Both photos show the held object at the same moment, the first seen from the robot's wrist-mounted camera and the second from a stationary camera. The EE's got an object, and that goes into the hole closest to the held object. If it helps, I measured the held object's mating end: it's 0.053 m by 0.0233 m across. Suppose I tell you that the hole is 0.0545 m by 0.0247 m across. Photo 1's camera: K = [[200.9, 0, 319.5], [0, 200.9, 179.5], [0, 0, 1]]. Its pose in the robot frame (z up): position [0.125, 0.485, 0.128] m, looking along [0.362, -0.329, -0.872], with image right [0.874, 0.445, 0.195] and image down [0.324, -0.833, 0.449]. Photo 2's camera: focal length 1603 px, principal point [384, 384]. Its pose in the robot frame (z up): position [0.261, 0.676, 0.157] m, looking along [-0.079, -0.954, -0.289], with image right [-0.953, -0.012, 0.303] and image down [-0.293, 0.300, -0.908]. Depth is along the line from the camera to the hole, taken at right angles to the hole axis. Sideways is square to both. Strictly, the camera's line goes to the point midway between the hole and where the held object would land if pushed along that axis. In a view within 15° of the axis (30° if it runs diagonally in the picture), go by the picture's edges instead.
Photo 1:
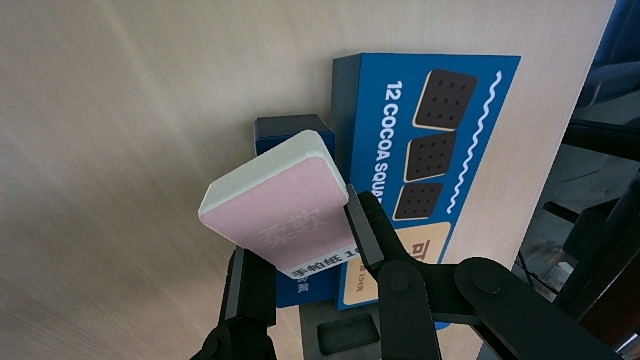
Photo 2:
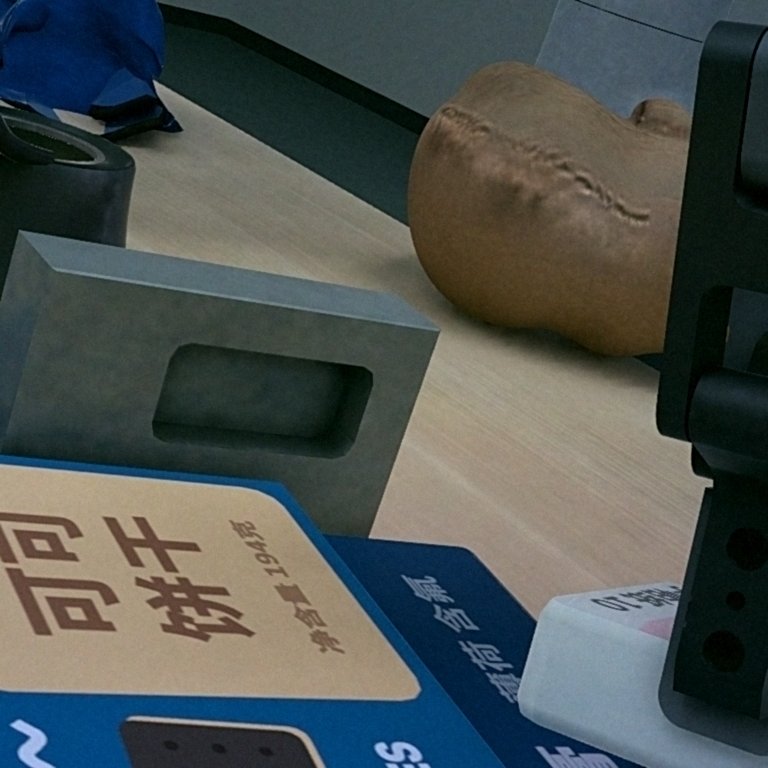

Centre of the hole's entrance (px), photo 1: [347, 332]
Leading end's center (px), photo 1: [331, 251]
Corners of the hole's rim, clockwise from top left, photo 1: [315, 325], [370, 311], [381, 341], [320, 357]
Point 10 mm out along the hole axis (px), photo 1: [347, 326]
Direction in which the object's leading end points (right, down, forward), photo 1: [0.42, 0.68, 0.60]
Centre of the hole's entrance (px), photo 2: [266, 403]
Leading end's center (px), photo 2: [585, 640]
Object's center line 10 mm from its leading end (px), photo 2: [633, 660]
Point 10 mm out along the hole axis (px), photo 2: [284, 421]
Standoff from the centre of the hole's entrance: 110.9 mm
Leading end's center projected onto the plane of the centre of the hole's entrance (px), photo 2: [320, 391]
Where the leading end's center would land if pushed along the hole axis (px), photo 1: [334, 342]
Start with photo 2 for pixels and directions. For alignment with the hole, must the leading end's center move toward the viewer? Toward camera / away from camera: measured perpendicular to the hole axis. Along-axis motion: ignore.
Yes
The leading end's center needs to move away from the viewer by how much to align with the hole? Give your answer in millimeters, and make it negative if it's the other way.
-8.7
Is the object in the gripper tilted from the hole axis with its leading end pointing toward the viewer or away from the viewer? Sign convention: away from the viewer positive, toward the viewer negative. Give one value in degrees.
-17
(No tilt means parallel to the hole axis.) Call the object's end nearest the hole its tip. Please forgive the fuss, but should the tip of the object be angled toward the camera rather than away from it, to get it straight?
No
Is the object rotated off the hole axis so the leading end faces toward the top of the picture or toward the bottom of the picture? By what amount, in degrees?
Down, 20 degrees
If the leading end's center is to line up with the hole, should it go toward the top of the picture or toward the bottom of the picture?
Down
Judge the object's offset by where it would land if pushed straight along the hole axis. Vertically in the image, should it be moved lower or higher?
Lower
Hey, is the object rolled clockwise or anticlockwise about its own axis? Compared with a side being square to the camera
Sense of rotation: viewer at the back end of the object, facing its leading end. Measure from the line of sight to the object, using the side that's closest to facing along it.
Anticlockwise
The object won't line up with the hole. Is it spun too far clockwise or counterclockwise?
It's spun 5° too far clockwise.
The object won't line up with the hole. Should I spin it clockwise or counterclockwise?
Spin it 5° counterclockwise.
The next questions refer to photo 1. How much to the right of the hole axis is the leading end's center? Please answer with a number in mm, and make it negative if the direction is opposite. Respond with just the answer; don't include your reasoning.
-11.4
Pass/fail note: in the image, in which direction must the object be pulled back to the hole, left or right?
Right
